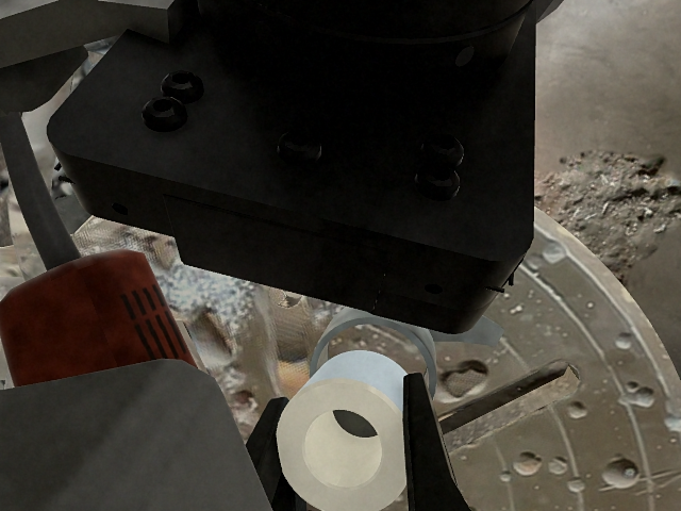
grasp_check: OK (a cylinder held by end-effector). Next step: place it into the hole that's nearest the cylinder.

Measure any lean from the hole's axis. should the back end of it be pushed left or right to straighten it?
right
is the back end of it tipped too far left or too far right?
left
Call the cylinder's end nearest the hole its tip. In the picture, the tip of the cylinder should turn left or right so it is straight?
left
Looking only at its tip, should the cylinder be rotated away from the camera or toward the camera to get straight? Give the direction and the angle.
Toward the camera, 6°
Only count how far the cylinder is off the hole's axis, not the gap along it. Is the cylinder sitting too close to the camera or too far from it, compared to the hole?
Too far
